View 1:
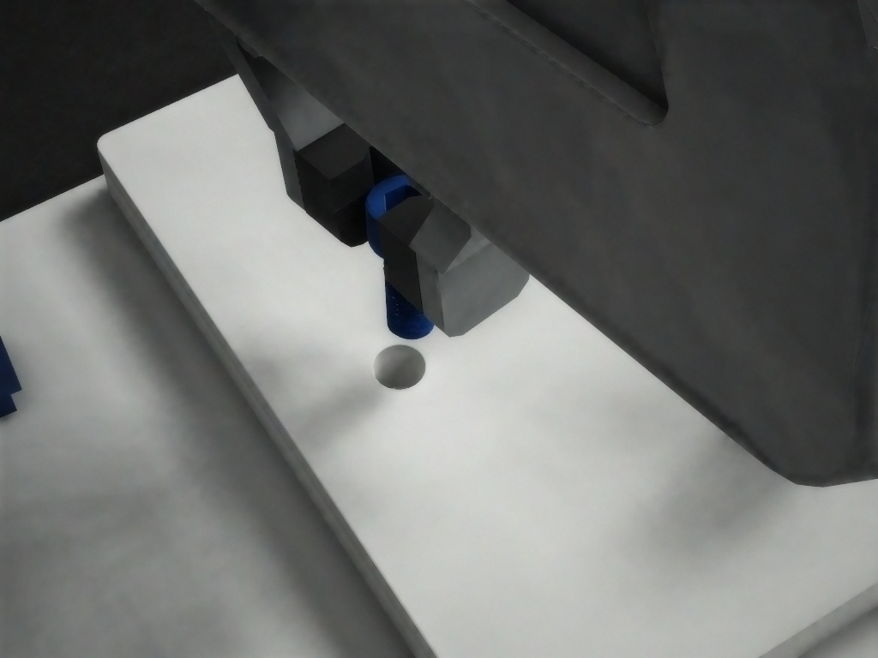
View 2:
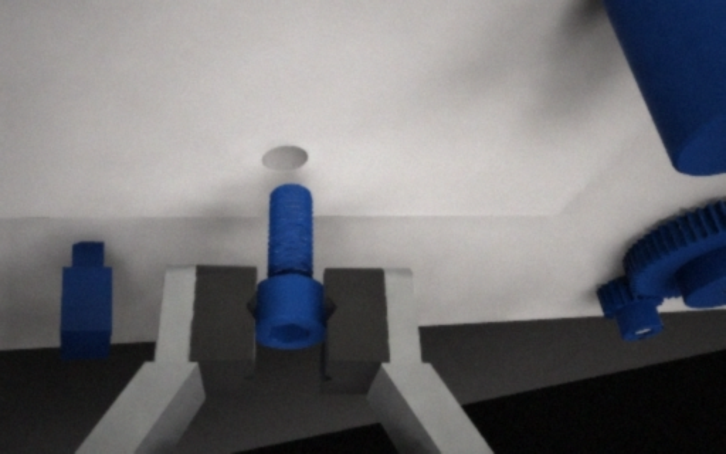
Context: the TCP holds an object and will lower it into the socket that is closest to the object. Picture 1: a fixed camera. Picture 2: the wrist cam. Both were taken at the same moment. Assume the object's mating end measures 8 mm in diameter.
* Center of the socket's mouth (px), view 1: (398, 366)
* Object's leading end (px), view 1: (410, 323)
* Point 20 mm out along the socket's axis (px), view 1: (395, 301)
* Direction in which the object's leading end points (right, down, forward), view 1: [0.02, 0.68, 0.74]
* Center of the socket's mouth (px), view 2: (285, 159)
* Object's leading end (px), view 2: (291, 196)
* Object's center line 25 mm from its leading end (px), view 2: (289, 316)
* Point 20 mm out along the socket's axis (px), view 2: (296, 249)
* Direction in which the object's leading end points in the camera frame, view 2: [-0.05, -0.83, 0.56]
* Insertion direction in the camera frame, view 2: [-0.16, -0.87, 0.46]
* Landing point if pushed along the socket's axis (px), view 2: (285, 151)
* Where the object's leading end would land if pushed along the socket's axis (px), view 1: (412, 357)
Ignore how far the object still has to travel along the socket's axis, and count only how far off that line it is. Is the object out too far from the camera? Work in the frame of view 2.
No
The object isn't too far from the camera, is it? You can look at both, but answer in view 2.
No, it isn't.
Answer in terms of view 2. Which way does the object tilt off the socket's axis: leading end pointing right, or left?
Right
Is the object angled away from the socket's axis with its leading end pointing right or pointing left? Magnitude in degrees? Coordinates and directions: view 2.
Right, 7°
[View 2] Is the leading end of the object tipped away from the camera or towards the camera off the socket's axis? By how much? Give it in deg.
Away, 6°
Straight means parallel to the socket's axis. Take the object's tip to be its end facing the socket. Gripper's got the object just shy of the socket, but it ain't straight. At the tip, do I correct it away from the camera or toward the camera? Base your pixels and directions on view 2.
Toward
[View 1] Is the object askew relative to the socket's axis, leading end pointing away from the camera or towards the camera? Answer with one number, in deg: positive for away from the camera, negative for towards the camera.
-9
